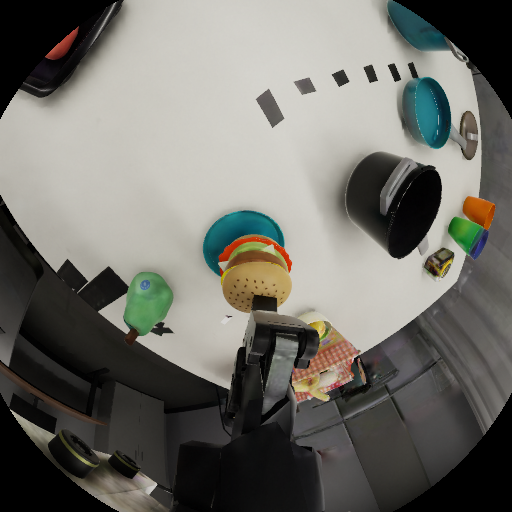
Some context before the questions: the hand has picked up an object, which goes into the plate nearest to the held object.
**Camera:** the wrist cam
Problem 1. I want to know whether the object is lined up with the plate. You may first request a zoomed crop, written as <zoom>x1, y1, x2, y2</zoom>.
<zoom>180, 170, 350, 340</zoom>
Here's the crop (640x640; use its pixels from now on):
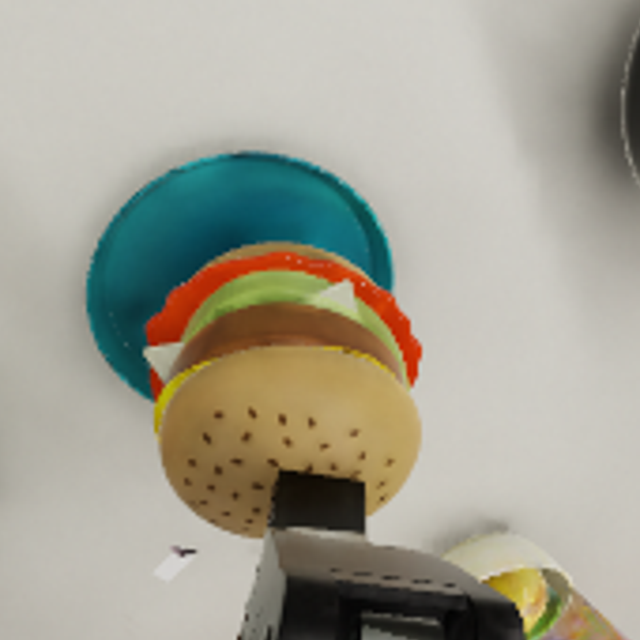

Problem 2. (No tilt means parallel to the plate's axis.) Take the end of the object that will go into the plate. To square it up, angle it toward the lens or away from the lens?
Away from the lens

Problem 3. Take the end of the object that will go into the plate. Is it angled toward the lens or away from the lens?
Toward the lens

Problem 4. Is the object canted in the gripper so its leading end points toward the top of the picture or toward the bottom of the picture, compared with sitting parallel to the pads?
Up

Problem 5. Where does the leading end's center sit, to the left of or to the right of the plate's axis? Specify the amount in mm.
8 mm right

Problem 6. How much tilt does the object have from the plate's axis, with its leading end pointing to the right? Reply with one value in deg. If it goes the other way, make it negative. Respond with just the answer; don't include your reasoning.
9

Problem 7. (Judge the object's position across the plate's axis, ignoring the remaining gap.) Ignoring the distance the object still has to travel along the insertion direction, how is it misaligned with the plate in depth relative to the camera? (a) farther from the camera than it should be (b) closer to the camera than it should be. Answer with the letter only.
a

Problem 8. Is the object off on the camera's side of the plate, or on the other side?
the other side

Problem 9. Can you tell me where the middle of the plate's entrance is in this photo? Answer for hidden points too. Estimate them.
(243, 300)

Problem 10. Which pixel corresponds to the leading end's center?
(281, 337)

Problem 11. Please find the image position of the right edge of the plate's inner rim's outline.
(389, 259)

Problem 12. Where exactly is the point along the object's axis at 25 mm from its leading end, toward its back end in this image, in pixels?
(283, 392)

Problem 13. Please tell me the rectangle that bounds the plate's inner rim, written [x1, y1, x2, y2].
[91, 157, 389, 417]

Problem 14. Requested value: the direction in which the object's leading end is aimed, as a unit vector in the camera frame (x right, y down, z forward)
[-0.03, -0.61, 0.79]

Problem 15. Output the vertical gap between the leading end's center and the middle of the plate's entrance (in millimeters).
14

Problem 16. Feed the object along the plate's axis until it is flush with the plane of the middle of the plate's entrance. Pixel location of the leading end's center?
(273, 311)
